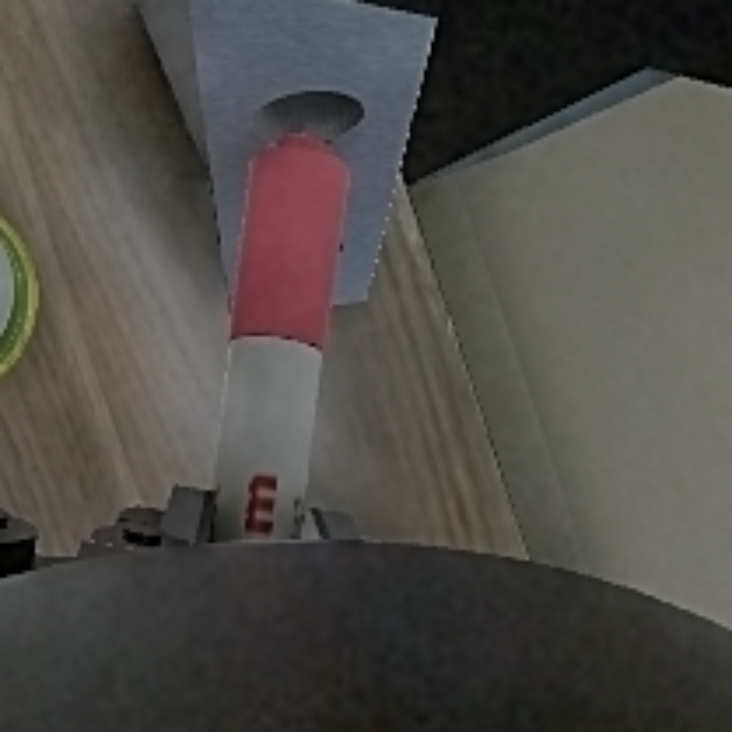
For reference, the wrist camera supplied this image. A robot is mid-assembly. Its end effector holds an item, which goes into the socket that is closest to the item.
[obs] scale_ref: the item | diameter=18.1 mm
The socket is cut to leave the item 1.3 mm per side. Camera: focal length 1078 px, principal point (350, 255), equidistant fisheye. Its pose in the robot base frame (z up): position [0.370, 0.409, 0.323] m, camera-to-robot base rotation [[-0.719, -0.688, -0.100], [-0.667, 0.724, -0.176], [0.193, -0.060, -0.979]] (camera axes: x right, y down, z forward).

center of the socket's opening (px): (307, 118)
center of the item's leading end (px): (303, 145)
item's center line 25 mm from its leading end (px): (286, 274)
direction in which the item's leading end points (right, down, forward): [0.11, -0.93, 0.34]
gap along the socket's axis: 3.1 mm
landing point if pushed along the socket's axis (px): (301, 129)
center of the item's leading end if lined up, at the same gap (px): (309, 134)
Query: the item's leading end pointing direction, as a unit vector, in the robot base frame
[0.53, -0.81, -0.26]
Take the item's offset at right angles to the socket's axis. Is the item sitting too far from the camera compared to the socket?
Yes
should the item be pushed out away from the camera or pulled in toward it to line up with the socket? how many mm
pulled in toward the camera, 4.1 mm
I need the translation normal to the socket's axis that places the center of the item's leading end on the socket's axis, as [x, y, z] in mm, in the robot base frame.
[0.6, -1.2, 4.1]
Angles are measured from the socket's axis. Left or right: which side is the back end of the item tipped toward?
Left
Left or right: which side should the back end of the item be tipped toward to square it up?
Right
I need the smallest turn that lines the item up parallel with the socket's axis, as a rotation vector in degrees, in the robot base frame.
[4, -2, 13]
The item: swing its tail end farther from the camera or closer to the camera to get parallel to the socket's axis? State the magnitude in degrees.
1° farther
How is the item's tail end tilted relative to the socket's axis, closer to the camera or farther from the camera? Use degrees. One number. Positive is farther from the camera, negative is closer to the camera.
-1
